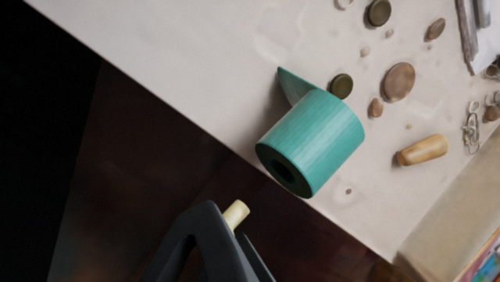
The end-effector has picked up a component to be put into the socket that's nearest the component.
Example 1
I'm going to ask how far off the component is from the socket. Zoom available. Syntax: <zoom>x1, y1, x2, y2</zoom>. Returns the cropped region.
<zoom>210, 130, 330, 250</zoom>
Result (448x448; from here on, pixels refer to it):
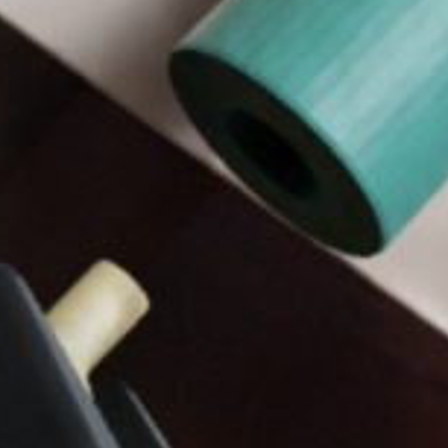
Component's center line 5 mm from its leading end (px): (90, 318)
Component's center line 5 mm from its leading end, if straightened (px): (90, 318)
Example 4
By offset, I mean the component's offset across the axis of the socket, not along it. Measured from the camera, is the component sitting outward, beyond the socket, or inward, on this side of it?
Outward
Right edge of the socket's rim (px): (318, 199)
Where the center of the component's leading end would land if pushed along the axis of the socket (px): (251, 152)
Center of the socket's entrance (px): (272, 155)
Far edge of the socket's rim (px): (258, 168)
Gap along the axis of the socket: 17.9 mm
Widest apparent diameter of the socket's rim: 127 px
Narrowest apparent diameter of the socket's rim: 39 px
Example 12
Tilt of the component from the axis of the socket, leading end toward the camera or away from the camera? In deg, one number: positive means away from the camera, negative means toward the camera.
1
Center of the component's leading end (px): (126, 281)
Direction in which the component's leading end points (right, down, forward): [0.68, -0.66, 0.33]
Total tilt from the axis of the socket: 1°
